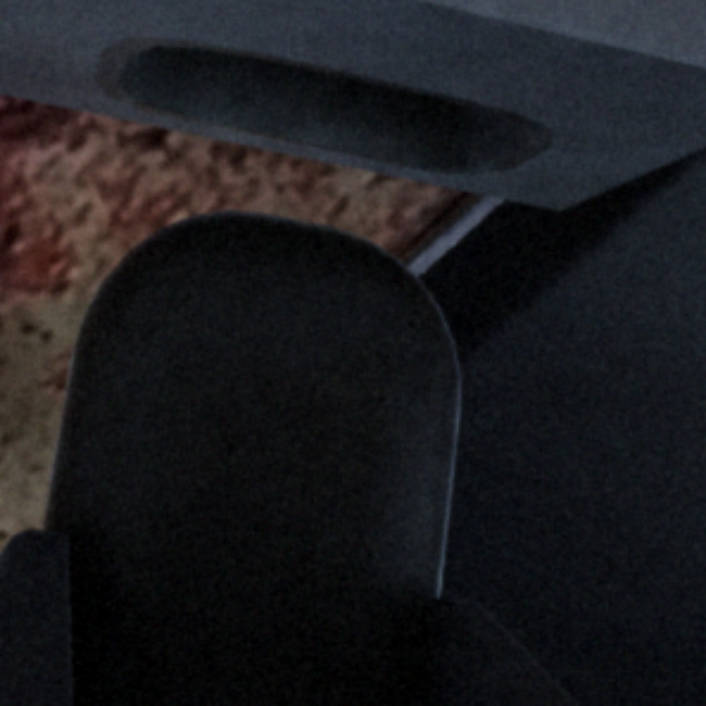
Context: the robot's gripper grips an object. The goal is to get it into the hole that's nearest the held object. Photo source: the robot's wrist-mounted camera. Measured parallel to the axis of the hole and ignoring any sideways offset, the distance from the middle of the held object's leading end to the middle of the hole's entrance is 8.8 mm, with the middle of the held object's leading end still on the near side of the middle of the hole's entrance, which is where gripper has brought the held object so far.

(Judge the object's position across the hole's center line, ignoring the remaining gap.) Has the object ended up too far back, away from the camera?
Yes
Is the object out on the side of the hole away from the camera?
Yes
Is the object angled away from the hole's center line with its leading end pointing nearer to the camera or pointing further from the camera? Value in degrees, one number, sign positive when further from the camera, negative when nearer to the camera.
-1.8
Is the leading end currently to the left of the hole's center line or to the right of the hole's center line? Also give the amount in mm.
1.5 mm left
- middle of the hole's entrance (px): (323, 112)
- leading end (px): (288, 225)
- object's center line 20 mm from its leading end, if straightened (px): (252, 492)
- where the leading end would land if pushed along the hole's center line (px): (303, 115)
